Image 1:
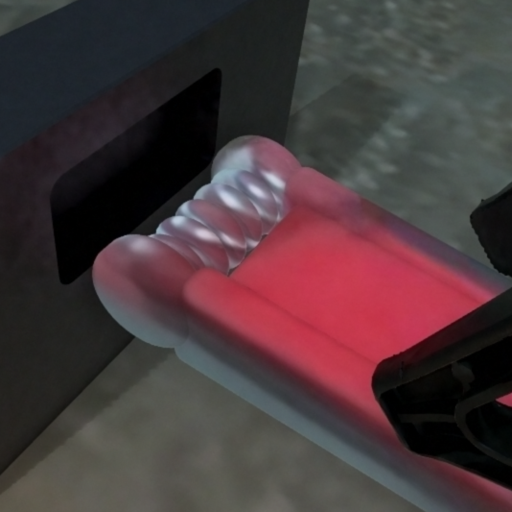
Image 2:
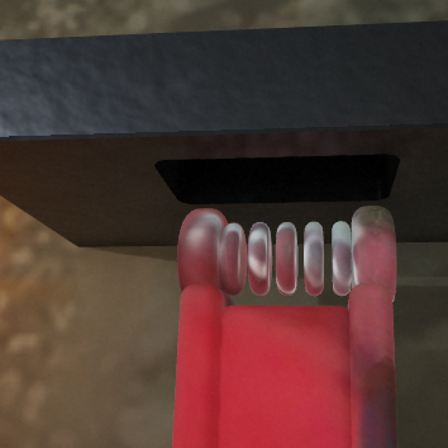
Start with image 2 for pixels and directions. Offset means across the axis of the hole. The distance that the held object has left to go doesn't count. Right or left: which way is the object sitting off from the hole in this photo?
right
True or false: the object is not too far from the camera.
False
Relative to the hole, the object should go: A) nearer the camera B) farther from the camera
A
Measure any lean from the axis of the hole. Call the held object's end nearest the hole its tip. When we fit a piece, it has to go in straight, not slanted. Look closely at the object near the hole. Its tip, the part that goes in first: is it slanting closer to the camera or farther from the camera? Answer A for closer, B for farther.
A
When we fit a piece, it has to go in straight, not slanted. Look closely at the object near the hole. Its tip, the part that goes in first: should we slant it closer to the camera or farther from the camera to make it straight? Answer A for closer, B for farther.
B
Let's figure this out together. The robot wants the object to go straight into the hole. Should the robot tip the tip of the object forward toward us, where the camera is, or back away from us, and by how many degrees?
Back away from us, 3 degrees.
